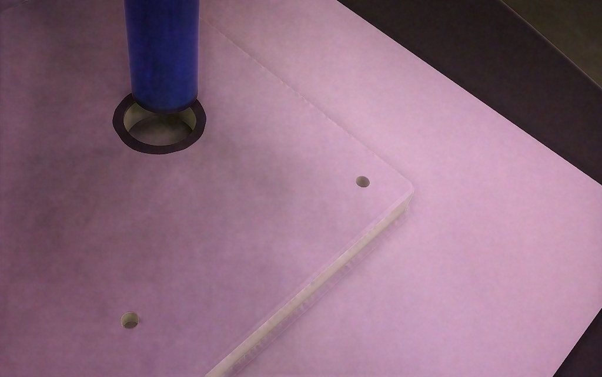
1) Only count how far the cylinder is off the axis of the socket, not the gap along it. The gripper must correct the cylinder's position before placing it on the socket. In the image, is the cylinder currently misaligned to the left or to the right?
To the right
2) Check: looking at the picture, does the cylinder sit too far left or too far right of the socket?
Too far right
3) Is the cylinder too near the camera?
No
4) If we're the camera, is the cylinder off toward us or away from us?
away from us
